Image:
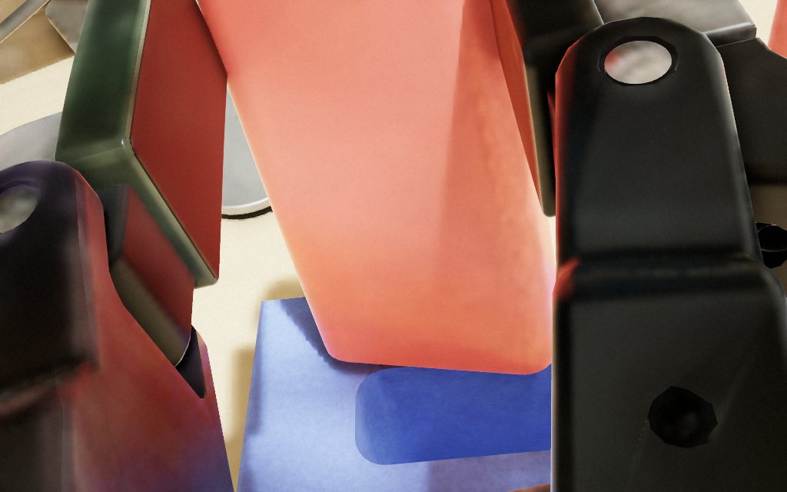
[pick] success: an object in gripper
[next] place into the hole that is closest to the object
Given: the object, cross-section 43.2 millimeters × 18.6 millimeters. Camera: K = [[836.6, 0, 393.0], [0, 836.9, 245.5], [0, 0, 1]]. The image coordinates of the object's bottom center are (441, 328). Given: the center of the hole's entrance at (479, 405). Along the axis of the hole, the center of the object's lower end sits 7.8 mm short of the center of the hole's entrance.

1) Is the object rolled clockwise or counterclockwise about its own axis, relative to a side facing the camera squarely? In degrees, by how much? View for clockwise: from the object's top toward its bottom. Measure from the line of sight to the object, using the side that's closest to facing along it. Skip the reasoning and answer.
Clockwise, 23°
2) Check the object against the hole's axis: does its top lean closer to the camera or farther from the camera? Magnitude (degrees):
Closer, 1°
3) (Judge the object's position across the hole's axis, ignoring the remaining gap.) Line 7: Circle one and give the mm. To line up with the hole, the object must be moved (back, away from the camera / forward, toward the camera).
Forward, toward the camera, 12.5 mm
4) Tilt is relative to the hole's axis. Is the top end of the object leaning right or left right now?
Left
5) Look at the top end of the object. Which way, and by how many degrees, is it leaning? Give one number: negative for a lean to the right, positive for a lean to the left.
+4°
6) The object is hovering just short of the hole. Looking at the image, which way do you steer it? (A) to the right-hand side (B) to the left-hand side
A
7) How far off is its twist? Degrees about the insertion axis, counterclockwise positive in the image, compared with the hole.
-15
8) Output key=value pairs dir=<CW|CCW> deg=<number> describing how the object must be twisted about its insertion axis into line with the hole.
dir=CCW deg=15
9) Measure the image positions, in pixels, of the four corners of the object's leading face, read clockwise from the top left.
(345, 285), (564, 294), (554, 378), (318, 361)
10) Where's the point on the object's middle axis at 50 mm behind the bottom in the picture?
(383, 111)
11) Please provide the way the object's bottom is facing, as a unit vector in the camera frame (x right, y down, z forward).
[0.21, 0.69, 0.70]
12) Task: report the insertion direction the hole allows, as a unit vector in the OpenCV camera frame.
[0.14, 0.71, 0.69]
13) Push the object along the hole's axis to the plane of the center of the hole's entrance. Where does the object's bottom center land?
(445, 354)
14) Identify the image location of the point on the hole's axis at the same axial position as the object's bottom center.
(476, 379)
